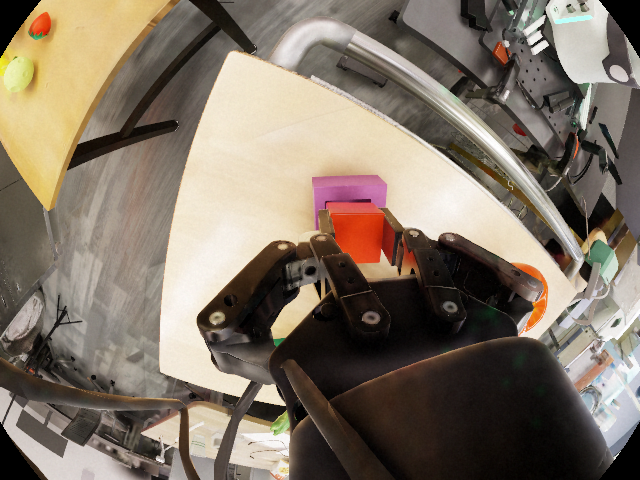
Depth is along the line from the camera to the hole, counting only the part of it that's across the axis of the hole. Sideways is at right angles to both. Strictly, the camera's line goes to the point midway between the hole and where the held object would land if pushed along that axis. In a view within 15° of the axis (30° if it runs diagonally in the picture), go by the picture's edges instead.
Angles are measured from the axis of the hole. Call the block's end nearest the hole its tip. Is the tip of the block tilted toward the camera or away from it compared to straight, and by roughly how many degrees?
Away from the camera, 8°
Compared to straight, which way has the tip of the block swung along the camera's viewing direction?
Away from the camera
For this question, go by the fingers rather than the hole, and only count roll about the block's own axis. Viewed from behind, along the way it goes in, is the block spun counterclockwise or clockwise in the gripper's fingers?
clockwise
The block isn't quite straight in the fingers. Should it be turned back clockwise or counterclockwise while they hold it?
It should be turned back counterclockwise, 2 degrees.
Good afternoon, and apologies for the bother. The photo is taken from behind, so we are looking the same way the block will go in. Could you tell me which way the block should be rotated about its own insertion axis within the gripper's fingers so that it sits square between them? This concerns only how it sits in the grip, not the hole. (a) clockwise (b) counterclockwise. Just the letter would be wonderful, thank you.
b
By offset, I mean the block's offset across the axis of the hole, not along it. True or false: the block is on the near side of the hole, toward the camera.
True
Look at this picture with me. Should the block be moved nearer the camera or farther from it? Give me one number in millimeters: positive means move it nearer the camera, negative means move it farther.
-2 mm
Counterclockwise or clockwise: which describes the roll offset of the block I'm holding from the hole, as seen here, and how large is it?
Clockwise, 3°.
